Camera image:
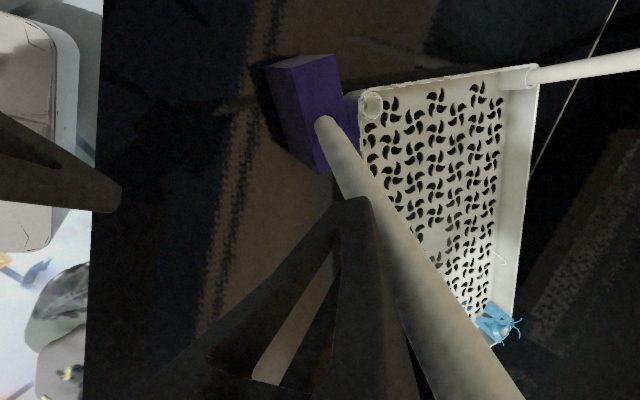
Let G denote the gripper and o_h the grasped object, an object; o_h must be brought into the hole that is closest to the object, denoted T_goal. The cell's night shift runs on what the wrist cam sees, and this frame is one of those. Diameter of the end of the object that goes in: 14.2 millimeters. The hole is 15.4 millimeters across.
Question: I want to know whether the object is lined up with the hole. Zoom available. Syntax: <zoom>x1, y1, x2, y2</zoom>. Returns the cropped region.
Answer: <zoom>280, 60, 390, 170</zoom>
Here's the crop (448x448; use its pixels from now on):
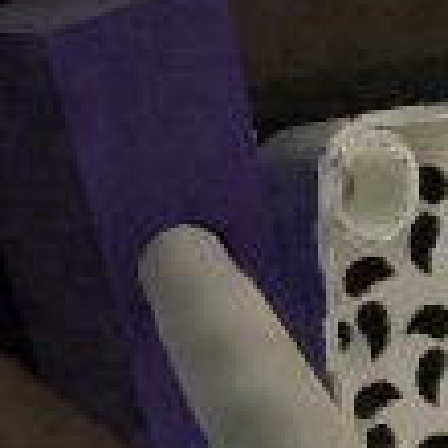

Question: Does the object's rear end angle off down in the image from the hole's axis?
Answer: yes

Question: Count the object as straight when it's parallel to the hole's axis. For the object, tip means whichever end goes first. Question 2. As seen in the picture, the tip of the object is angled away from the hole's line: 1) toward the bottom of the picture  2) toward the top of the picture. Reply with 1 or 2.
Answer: 2

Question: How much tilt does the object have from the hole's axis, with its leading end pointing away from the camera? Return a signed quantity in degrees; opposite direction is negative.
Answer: 8

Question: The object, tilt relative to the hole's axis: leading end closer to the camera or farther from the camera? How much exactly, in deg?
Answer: farther, 8°

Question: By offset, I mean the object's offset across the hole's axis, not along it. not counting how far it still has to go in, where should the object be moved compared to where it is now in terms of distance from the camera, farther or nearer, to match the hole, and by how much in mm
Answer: farther, 8.2 mm

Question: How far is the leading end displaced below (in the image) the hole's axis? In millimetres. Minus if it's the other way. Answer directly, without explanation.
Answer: -0.2
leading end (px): (181, 267)
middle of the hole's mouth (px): (190, 272)
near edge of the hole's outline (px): (148, 254)
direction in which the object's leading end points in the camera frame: [-0.19, -0.56, 0.80]
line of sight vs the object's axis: 24°
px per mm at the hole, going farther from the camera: 5.7
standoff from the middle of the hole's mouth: 12.2 mm
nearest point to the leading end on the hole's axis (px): (226, 287)
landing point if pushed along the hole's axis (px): (147, 252)
